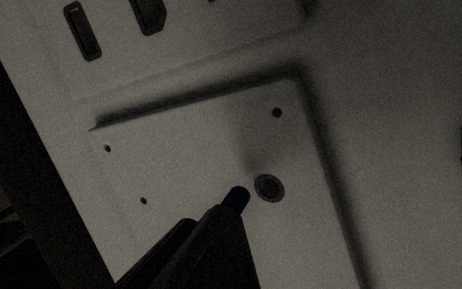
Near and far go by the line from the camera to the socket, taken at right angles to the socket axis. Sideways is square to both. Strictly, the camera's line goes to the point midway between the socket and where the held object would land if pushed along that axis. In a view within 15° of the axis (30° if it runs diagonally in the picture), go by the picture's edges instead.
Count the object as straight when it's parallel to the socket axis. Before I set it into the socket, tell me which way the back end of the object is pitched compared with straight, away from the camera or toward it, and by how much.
Toward the camera by 7.9°
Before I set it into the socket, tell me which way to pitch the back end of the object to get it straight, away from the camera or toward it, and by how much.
Away from the camera by 7.9°
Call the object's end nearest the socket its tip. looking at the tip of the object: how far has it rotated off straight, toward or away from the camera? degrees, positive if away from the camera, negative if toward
+7.9°
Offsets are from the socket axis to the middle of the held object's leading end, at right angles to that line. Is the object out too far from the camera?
Yes
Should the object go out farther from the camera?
No
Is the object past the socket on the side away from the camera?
Yes
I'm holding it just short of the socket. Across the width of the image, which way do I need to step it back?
To the right.
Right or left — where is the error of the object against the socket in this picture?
Left
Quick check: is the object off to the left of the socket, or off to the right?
It's off to the left.
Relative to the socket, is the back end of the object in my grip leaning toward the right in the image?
Yes
